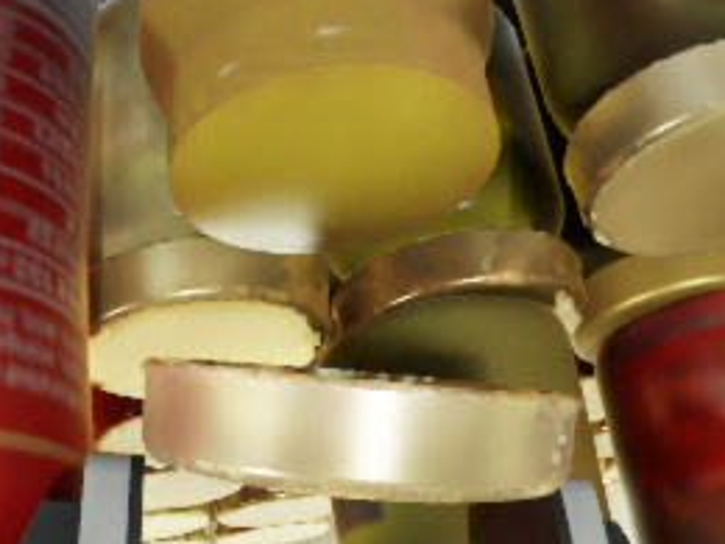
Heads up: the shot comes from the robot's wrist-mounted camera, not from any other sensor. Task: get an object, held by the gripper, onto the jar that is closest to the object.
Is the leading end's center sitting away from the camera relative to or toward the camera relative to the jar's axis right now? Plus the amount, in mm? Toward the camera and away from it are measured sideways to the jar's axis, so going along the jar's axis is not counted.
Toward, 0.3 mm
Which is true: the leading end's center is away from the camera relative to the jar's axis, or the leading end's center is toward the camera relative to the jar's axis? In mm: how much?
Toward, 0.3 mm
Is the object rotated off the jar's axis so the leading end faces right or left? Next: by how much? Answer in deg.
Right, 14 deg
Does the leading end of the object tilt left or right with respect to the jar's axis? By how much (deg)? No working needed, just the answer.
Right, 14 deg
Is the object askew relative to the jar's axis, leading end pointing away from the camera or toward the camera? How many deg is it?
Toward, 20 deg
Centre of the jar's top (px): (336, 173)
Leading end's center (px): (362, 374)
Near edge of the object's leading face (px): (335, 377)
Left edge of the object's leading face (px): (147, 357)
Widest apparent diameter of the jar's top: 334 px
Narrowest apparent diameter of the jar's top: 182 px
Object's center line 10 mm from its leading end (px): (355, 460)
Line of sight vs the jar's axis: 57 deg
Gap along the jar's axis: 28.0 mm
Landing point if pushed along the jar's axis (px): (331, 173)
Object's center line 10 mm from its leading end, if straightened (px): (376, 457)
